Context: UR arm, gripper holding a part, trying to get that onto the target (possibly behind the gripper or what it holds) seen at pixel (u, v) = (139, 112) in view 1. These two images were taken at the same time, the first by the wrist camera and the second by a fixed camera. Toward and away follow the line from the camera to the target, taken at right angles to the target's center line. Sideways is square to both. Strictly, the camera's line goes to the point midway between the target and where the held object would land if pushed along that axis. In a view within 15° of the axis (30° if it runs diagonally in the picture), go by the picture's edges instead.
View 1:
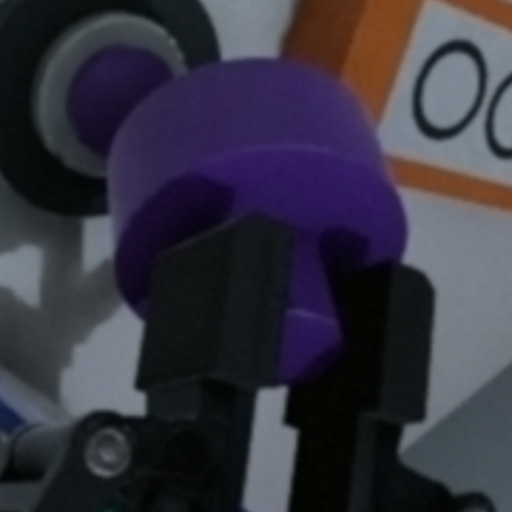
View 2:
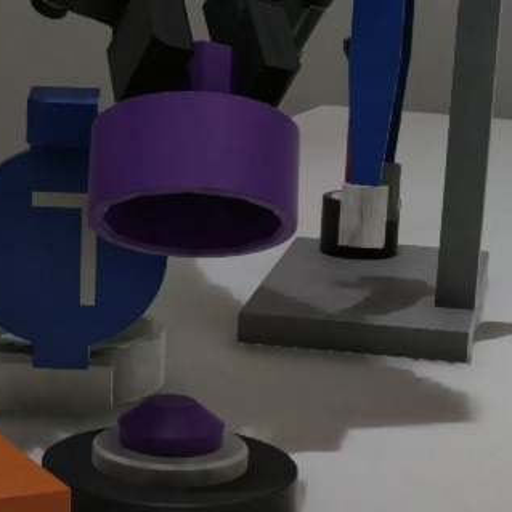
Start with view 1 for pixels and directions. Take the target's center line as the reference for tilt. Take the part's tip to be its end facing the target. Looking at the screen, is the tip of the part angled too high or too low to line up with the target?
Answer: Too high

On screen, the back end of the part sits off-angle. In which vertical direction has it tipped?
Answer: Down

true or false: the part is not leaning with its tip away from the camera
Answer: false

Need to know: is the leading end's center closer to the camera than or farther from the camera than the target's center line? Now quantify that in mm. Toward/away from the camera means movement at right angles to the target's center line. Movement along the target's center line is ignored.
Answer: 2.0 mm closer

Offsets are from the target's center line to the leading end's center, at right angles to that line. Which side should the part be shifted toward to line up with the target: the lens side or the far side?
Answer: the far side
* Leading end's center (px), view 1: [243, 167]
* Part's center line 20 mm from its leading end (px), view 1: [266, 272]
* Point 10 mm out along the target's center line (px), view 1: [168, 130]
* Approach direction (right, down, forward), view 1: [-0.51, -0.30, 0.80]
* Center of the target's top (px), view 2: [172, 400]
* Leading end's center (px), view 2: [191, 225]
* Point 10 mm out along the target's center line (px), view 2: [174, 348]
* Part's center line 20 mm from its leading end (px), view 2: [196, 122]
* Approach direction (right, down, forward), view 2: [-0.03, 0.96, 0.27]
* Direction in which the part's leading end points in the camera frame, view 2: [-0.06, 0.97, -0.25]
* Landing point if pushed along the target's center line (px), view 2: [183, 402]
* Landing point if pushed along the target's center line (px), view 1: [134, 100]

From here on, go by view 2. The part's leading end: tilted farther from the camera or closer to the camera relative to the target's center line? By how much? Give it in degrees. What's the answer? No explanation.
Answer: 30.3° closer

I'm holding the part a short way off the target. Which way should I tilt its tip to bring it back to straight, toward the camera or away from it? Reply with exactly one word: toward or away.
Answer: away
